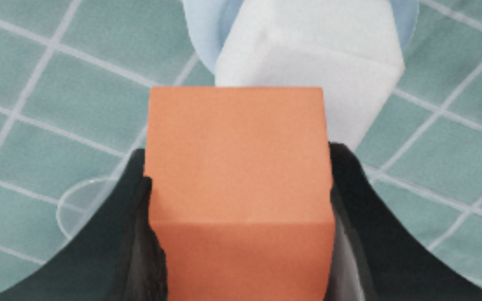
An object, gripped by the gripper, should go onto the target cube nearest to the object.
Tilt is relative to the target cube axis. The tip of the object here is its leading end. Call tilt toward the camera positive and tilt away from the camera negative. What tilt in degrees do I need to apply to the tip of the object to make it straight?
-2°
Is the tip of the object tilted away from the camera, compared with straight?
No
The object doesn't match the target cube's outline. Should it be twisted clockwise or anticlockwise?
clockwise
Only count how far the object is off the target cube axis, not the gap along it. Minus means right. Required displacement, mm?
-16.5 mm
